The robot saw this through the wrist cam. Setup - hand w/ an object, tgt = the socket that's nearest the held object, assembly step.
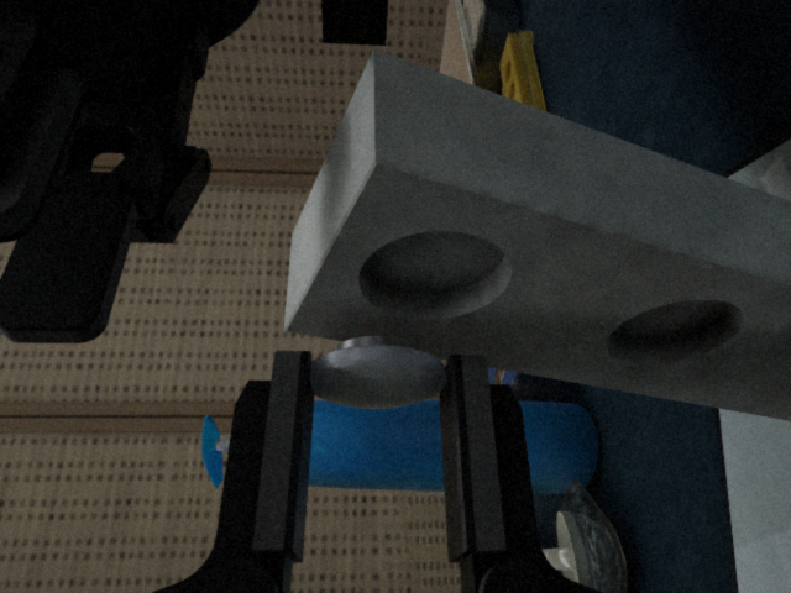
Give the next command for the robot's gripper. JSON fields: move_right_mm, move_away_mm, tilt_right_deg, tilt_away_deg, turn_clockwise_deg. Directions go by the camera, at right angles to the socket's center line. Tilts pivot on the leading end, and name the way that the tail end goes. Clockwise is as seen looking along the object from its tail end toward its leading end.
{"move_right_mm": 12.9, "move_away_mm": -17.5, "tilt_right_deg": 1, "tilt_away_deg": -6, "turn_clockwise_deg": 0}
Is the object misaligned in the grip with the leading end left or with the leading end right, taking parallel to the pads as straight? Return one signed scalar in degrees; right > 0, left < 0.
-1
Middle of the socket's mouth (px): [434, 280]
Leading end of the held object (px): [376, 353]
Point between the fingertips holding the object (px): [378, 397]
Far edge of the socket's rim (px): [433, 319]
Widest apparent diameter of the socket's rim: 153 px
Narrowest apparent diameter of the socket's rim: 87 px
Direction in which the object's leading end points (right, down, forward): [-0.02, -0.89, 0.46]
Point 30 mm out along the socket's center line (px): [446, 422]
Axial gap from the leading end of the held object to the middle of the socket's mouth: 7 mm
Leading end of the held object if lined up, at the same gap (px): [437, 308]
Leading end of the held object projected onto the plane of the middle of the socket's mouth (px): [376, 326]
